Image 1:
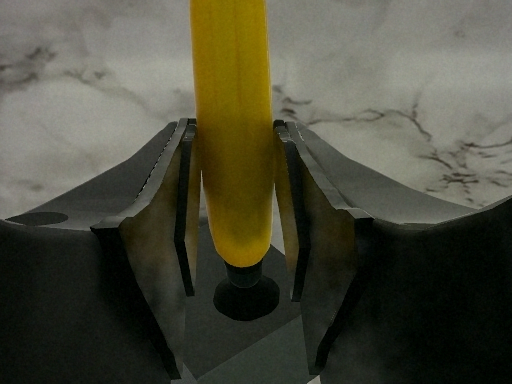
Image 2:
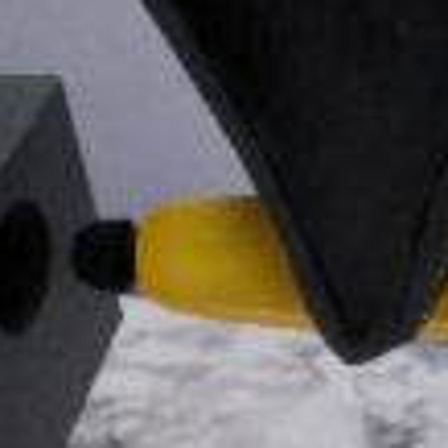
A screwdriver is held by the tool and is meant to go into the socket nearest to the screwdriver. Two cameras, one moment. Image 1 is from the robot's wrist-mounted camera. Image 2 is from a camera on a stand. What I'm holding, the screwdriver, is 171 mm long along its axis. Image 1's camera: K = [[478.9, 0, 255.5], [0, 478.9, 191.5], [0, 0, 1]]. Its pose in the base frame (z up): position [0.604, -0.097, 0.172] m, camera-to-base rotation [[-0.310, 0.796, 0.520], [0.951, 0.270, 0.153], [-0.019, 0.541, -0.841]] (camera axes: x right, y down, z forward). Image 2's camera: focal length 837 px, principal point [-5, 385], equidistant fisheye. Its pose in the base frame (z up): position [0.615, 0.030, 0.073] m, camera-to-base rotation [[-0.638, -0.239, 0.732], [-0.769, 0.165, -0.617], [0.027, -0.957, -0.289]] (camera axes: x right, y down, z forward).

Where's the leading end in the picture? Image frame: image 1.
[244, 278]
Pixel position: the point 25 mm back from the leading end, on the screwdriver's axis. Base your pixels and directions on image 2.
[224, 259]
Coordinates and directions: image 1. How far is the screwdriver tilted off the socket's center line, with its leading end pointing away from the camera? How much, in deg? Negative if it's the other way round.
+5
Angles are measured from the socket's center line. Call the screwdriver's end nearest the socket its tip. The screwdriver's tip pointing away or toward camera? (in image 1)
away
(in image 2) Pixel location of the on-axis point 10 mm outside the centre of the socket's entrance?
[74, 274]
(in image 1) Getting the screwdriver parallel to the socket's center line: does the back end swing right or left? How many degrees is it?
left, 1°
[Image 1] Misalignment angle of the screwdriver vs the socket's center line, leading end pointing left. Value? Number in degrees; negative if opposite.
+1
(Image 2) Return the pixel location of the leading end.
[78, 255]
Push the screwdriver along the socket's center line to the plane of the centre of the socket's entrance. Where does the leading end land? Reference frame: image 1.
[246, 301]
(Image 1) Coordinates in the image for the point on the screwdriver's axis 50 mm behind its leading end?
[237, 152]
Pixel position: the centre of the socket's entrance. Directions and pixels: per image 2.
[21, 268]
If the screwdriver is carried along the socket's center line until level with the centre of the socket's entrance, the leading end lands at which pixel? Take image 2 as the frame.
[21, 249]
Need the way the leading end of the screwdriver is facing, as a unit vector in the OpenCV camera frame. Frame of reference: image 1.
[0.03, 0.79, 0.61]
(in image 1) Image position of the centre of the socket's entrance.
[246, 295]
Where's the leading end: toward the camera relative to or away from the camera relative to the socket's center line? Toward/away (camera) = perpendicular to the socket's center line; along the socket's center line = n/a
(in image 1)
toward
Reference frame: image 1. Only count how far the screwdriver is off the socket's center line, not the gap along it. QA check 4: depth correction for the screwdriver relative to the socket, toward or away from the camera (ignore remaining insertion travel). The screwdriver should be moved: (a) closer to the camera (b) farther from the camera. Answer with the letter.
b
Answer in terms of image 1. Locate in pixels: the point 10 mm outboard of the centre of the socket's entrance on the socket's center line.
[245, 273]
